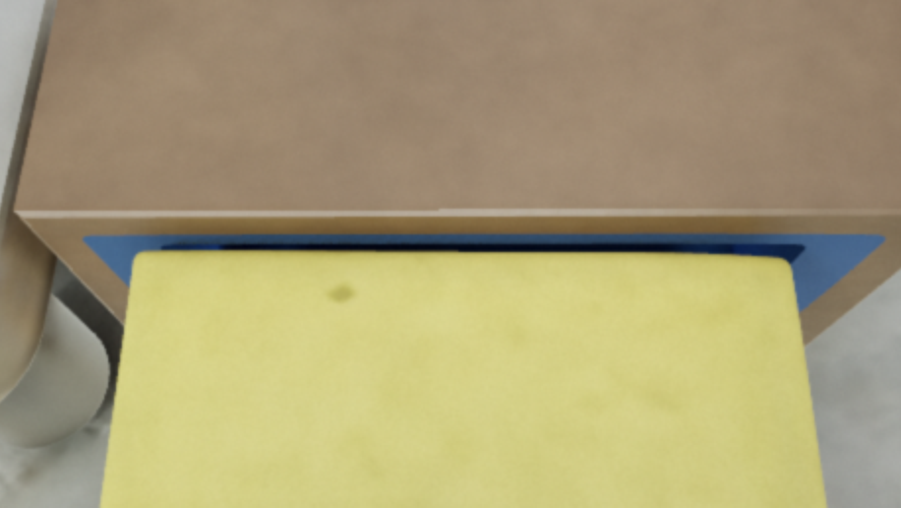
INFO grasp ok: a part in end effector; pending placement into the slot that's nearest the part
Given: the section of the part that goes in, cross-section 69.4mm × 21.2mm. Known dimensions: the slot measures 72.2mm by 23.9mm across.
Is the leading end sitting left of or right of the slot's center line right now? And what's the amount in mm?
2 mm left
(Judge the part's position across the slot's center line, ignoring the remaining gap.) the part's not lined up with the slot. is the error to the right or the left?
to the left
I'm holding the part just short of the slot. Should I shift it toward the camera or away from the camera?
I should shift it away from the camera.
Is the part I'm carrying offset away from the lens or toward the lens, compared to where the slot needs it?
It's offset toward the lens.
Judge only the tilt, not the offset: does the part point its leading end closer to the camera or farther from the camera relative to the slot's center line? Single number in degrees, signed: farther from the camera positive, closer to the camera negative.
-1
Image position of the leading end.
(458, 281)
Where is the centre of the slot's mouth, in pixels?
(478, 282)
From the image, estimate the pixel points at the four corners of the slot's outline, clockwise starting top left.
(159, 244), (811, 242), (744, 314), (207, 315)
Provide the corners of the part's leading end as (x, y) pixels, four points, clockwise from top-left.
(134, 246), (791, 247), (733, 310), (185, 309)
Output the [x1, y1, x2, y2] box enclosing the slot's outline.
[159, 242, 811, 315]
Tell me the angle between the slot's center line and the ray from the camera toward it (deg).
69
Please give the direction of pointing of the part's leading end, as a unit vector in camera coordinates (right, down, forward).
[0.01, -0.92, 0.40]
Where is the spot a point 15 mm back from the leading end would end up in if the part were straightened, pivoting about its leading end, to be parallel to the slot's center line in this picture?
(460, 410)
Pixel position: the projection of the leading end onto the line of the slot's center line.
(478, 299)
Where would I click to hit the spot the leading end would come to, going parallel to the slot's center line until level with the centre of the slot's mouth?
(458, 264)
